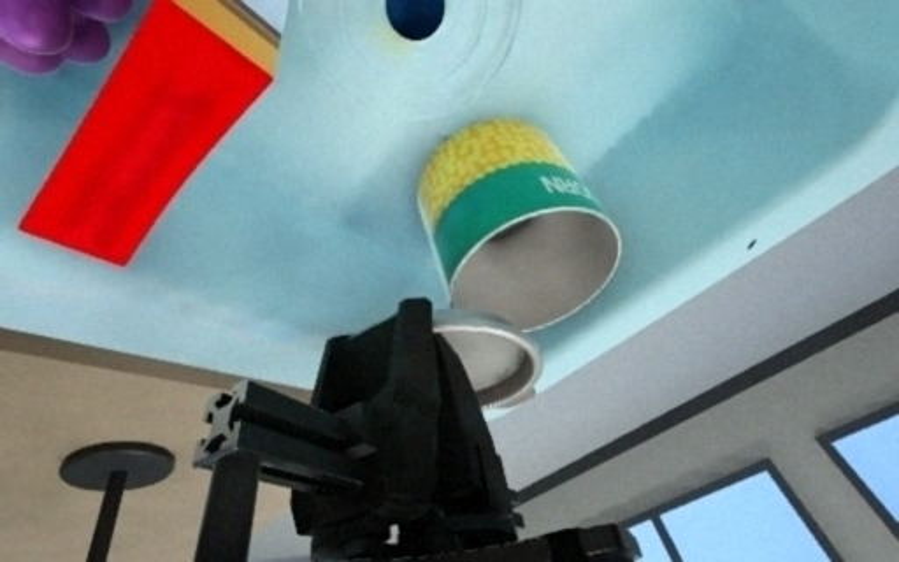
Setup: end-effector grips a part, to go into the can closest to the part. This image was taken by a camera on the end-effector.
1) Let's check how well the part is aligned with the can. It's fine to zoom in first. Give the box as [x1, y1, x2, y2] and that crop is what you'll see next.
[230, 20, 760, 550]
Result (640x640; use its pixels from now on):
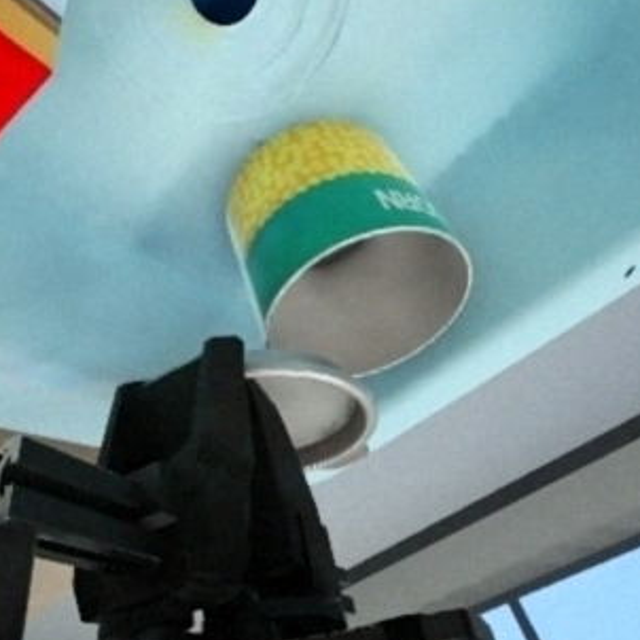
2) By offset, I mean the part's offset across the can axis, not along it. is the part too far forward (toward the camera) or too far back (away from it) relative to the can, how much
too far back, 7.5 mm
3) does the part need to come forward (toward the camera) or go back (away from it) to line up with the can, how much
forward, 7.5 mm
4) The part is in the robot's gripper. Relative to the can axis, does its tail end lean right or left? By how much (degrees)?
left, 10°
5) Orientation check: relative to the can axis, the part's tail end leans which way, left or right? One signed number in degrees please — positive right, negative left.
-10
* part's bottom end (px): [259, 405]
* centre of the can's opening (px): [369, 315]
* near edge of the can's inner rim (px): [354, 241]
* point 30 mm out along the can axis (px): [415, 405]
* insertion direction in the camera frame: [-0.24, -0.72, 0.65]
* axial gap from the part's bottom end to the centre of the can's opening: 10.2 mm
